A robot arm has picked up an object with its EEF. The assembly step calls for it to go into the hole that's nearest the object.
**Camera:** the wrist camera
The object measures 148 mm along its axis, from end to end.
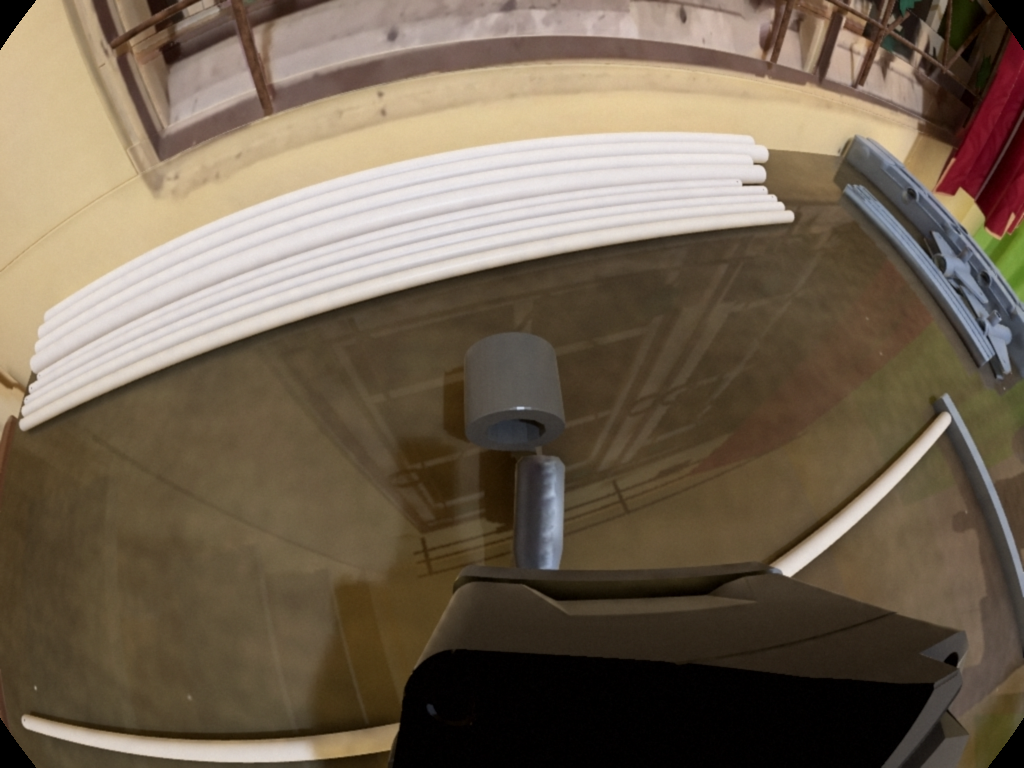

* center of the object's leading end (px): [540, 457]
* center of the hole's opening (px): [515, 432]
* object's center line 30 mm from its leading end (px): [538, 544]
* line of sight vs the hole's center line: 66°
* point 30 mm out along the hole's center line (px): [521, 517]
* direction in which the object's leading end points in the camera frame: [0.03, -0.95, 0.30]
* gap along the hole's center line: 8.7 mm
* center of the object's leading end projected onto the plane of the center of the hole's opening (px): [538, 434]
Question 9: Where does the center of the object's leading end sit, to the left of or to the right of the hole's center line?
right
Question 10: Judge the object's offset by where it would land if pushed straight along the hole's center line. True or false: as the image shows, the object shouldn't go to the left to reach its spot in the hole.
False
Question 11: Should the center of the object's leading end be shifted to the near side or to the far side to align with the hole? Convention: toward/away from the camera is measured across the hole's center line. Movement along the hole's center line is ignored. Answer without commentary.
near side
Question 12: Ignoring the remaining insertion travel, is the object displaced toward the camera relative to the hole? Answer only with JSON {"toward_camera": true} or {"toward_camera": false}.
{"toward_camera": false}
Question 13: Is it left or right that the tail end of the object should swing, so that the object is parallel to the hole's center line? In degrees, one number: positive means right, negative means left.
+6
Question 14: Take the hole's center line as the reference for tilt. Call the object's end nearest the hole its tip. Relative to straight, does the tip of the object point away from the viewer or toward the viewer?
toward
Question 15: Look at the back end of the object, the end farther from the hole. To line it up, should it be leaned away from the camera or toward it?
Toward it
